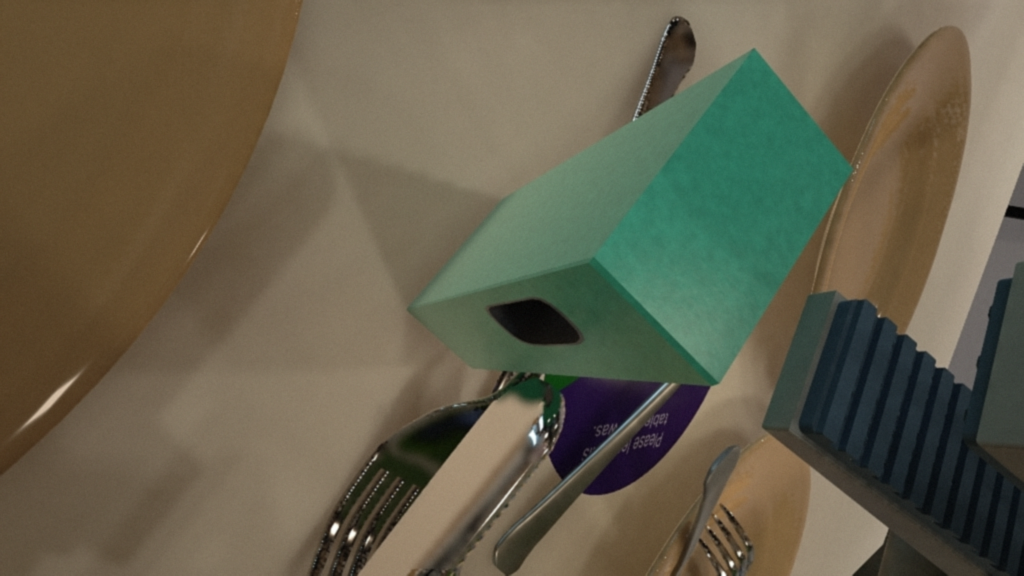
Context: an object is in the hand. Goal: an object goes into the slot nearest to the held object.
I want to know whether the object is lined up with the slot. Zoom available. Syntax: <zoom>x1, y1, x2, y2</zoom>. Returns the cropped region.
<zoom>390, 126, 840, 576</zoom>
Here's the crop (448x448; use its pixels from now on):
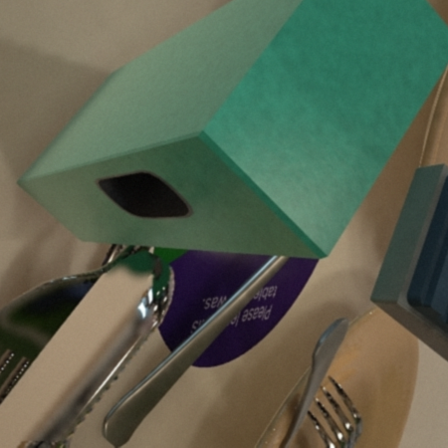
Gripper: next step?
Tilt the object's tail end 2° right and 9° toward the camera, pivoting on its leading end. Shift the object 7.8 mm left. Then slide it straight in.
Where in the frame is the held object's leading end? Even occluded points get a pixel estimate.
(160, 259)
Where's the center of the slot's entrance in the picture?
(141, 197)
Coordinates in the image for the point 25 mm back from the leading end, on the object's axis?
(47, 399)
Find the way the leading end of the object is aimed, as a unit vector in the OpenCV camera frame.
[0.64, -0.75, 0.17]
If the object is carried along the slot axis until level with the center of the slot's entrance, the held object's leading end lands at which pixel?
(182, 228)
